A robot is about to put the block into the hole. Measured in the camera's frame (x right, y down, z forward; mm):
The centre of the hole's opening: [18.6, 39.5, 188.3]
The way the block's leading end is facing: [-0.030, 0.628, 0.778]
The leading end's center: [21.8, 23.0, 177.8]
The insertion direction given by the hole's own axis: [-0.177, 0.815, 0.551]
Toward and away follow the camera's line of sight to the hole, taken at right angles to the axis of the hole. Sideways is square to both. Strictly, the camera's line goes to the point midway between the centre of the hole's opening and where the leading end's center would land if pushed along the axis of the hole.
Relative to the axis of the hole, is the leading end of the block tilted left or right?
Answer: right

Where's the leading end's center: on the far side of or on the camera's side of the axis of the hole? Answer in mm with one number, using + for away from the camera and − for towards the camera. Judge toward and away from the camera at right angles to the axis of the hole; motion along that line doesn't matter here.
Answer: +0.4

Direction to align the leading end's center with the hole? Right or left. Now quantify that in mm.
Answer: right, 0.4 mm

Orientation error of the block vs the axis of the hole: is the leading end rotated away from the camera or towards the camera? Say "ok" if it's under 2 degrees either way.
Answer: away
